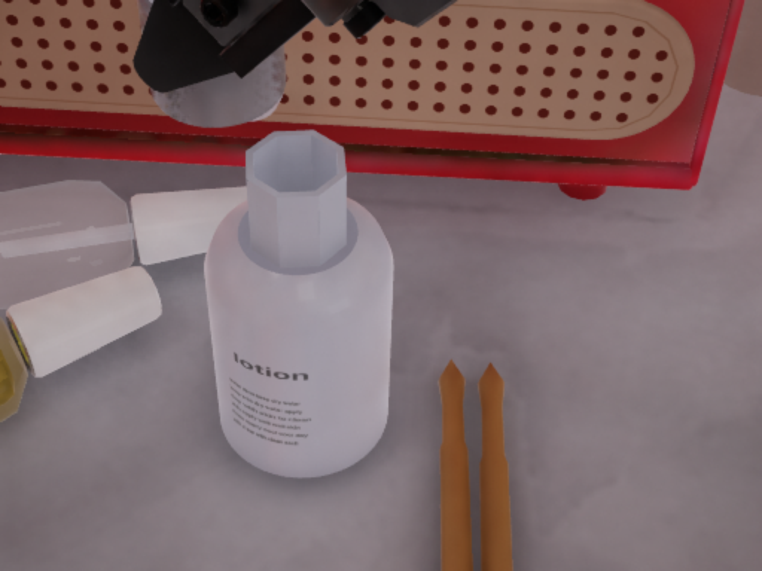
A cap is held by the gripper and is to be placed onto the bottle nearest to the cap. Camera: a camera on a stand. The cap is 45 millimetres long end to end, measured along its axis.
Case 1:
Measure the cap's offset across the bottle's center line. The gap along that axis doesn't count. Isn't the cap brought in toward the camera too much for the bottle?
No
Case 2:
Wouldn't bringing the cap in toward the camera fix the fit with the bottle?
Yes
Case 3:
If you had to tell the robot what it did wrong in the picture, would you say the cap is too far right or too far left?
I'd say it's too far left.
